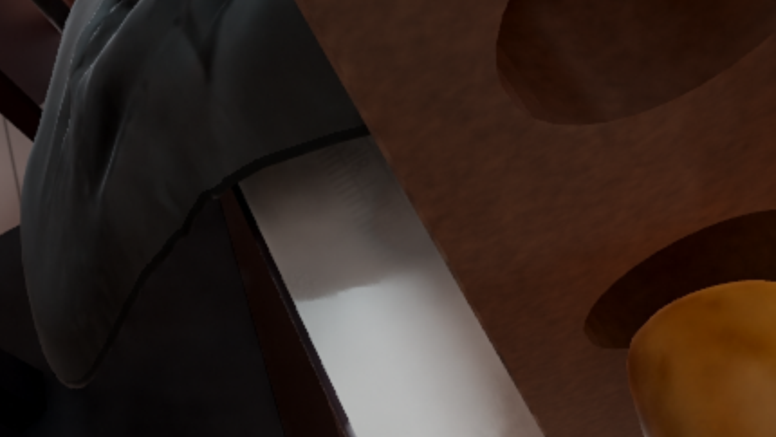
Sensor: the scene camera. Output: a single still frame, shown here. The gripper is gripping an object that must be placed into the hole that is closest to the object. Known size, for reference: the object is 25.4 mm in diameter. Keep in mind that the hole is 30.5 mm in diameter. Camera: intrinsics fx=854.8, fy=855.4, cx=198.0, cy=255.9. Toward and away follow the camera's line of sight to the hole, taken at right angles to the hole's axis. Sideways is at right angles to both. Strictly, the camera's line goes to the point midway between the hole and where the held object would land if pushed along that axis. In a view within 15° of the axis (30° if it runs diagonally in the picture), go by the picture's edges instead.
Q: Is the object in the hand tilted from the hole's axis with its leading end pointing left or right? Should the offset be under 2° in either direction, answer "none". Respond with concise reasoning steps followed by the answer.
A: Leading end at [710, 303]
10 mm back along its center line: [741, 374]
If it were straight, that would be at [758, 369]
The difference has a component of 17.0 px left
At about 9.03 px/mm, that's 17.0 / 9.03 = 1.9 mm
Its tail end leans asin(1.9 / 10) = 11° that way, so its leading end points right
Answer: right
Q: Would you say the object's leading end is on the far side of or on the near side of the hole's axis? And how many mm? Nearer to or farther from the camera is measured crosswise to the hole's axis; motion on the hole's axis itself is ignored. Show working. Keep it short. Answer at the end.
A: Leading end at [710, 303], hole at [694, 285]
Gap along the axis ≈ 4.0 mm
Pushed straight in, it lands at [692, 278]
Its miss has a component of 7.1 px to the near side
Scale that way ≈ 2.93 px/mm
Offset = 7.1 / 2.93 = 2.4 mm
Answer: 2.4 mm to the near side
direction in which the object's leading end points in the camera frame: [-0.06, -0.84, 0.53]
